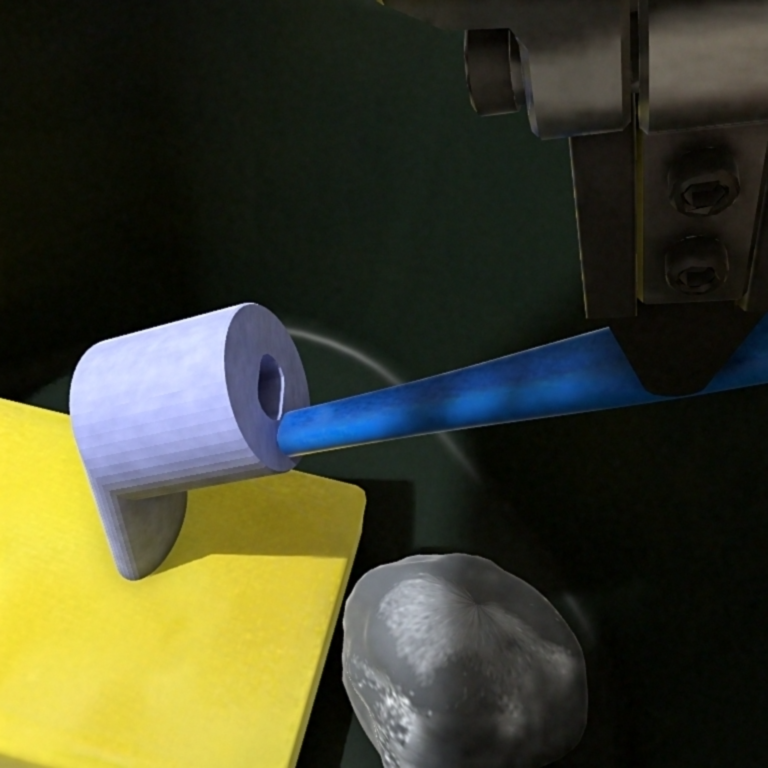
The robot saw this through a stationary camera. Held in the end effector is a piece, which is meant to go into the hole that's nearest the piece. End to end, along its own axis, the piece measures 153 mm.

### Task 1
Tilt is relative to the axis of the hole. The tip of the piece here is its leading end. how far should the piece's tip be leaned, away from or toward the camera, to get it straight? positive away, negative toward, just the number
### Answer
-13.2°
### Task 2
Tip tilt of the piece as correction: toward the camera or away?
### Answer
As correction, the tip should be tilted 13.2° toward the camera.
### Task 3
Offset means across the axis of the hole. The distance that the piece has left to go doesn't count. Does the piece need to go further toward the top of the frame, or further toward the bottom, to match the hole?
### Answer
Further toward the top
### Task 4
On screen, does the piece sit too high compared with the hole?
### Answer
No
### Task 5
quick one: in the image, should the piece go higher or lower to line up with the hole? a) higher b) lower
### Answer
a
